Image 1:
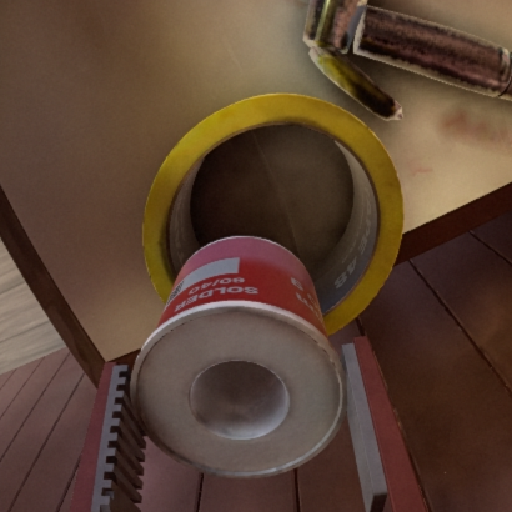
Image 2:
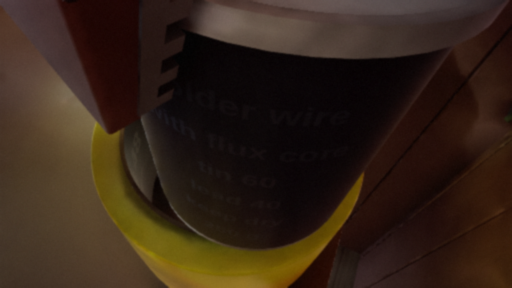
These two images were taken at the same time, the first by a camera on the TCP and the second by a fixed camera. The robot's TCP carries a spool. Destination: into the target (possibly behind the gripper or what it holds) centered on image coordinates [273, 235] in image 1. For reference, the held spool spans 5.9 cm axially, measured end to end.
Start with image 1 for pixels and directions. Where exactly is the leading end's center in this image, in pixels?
(244, 304)

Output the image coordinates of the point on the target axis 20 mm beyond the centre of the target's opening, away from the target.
(274, 253)

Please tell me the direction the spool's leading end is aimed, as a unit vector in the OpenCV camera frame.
[-0.04, -0.29, 0.96]

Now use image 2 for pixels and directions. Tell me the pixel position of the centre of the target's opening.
(234, 122)

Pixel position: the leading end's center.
(253, 159)

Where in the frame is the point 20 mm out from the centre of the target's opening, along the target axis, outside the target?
(235, 80)

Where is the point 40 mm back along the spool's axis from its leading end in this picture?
(274, 34)

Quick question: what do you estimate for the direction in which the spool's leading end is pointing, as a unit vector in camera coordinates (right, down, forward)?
[-0.10, 0.60, 0.79]

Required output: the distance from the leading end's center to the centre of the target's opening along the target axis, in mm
11.9 mm

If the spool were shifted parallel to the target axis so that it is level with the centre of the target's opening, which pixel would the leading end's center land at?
(250, 180)

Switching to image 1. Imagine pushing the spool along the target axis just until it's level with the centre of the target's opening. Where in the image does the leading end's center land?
(245, 290)

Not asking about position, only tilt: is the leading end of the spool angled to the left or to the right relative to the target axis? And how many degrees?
Left, 1 deg

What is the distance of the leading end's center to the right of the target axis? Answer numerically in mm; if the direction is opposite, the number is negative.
-9.4

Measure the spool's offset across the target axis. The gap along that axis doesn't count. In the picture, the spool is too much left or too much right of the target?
Too much left

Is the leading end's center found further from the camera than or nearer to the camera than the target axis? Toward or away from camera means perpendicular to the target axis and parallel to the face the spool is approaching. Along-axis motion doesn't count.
Further

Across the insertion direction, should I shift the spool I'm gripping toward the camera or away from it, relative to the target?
I should shift it toward the camera.

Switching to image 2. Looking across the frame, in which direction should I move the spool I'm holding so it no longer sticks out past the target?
To the left.

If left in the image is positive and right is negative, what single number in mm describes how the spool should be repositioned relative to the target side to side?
+7.2 mm
